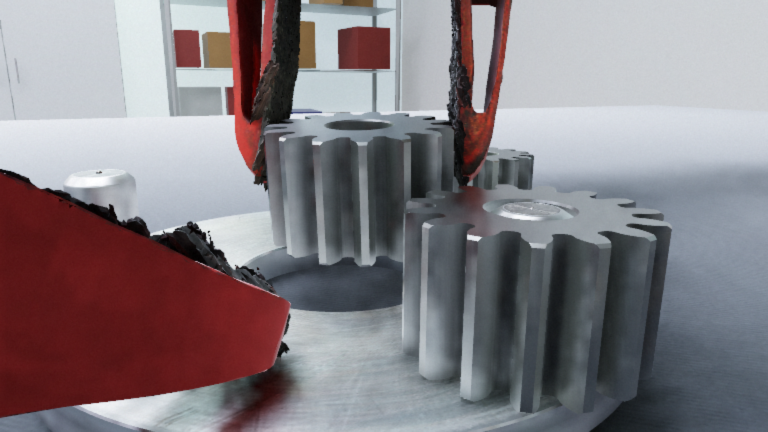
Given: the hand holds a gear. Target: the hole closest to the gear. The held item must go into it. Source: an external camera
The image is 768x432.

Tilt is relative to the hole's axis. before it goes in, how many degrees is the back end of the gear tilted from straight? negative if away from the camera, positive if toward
+4°
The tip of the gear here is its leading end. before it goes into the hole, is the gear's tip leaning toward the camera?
no
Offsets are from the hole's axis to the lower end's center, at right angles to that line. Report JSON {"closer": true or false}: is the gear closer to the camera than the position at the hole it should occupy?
{"closer": true}
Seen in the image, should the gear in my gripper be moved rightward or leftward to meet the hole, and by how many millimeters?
Leftward, 4.7 mm
